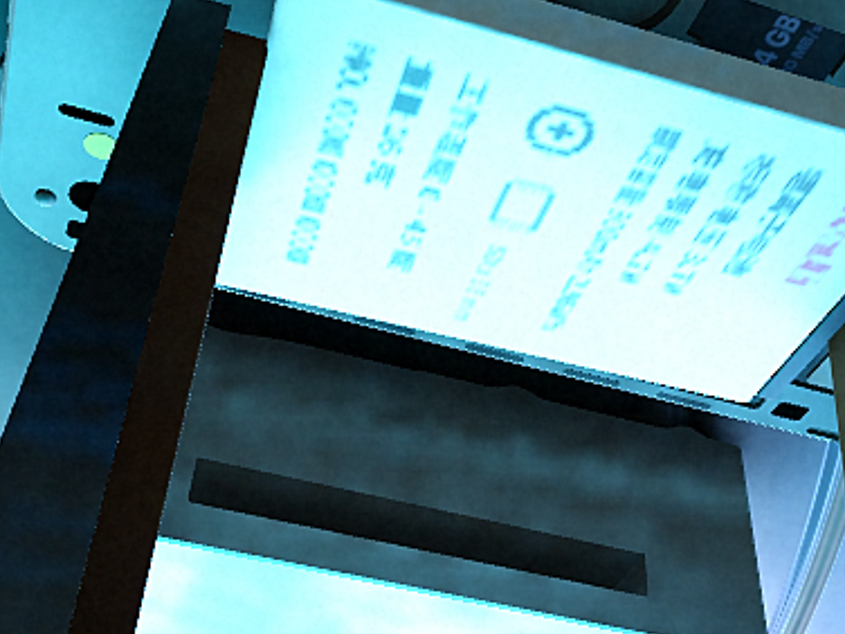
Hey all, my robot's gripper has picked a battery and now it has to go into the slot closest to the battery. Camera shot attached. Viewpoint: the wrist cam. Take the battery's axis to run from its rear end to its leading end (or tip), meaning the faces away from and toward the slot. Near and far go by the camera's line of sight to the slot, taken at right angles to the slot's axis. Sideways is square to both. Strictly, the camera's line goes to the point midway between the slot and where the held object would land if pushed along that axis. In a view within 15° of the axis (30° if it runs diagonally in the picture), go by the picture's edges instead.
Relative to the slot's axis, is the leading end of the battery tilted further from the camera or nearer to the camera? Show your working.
Leading end at (503, 330)
30 mm back along its center line: (639, 86)
If it were straight, that would be at (653, 74)
The difference has a component of 17.0 px nearer to the camera
At about 7.69 px/mm, that's 17.0 / 7.69 = 2.2 mm
Its rear end leans asin(2.2 / 30) = 4° that way, so its leading end points further from the camera
So: further

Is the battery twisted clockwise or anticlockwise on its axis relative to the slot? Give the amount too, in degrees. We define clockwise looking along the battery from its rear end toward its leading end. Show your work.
Across its leading end, its midline runs from (215, 264) to (762, 389)
Matched to the slot, that would run from (215, 264) to (762, 389)
So it's rolled about 0°
So: 0°

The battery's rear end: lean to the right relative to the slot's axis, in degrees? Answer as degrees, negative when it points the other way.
-1

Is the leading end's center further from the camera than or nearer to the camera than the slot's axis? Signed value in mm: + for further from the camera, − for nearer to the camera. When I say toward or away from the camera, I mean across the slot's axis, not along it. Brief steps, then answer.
Leading end at (503, 330), slot at (430, 529)
Gap along the axis ≈ 34.5 mm
Pushed straight in, it lands at (389, 523)
Its miss has a component of 16.1 px nearer to the camera
Scale that way ≈ 7.77 px/mm
Offset = 16.1 / 7.77 = 2.1 mm
So: -2.1

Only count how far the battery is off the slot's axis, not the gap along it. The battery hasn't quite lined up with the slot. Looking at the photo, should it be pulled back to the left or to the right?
It should be pulled back to the right.

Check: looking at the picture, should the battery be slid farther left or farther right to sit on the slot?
Farther right

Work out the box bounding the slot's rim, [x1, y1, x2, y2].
[187, 457, 648, 597]

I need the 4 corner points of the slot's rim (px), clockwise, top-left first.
(197, 457), (644, 554), (648, 597), (187, 501)

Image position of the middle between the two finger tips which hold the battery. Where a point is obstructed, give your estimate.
(582, 192)

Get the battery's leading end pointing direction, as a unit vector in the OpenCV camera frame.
[-0.31, 0.60, 0.74]
